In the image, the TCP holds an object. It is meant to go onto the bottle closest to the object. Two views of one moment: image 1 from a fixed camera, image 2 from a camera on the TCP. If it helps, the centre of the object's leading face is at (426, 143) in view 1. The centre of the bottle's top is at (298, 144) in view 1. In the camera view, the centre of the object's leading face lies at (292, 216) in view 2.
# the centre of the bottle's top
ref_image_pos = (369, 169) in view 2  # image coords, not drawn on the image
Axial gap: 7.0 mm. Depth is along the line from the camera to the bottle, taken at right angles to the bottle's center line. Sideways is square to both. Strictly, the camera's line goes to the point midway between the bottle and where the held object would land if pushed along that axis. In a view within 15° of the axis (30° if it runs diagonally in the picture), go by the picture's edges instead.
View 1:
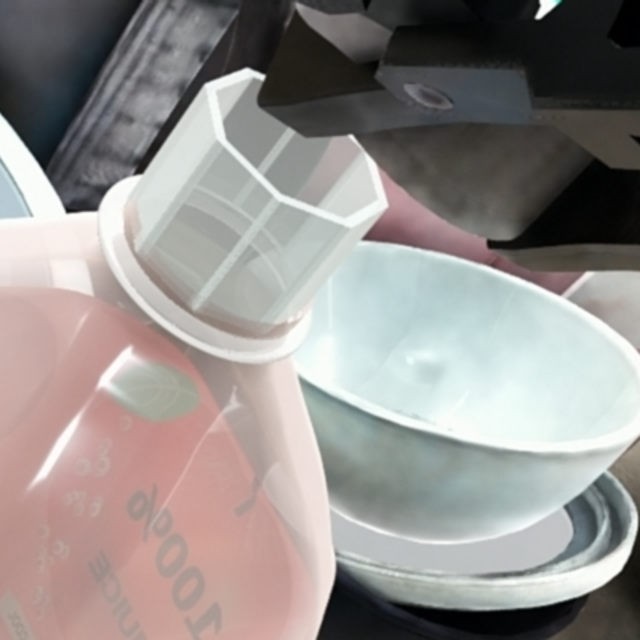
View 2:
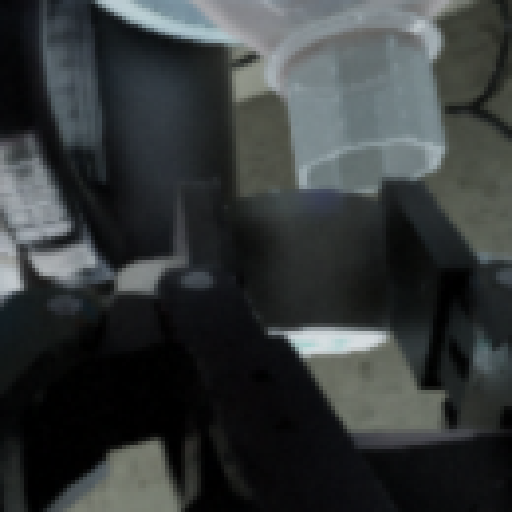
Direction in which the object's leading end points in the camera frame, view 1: [-0.56, 0.58, 0.59]
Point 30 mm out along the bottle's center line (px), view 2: (393, 330)
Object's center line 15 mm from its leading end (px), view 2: (296, 296)
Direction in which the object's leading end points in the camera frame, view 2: [0.00, -0.98, 0.20]
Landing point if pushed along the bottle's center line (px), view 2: (288, 180)
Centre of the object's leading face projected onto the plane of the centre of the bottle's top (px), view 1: (393, 183)
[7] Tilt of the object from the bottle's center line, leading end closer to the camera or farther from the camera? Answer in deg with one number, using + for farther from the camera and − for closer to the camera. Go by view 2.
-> -1
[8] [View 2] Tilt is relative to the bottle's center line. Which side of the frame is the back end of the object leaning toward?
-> Left
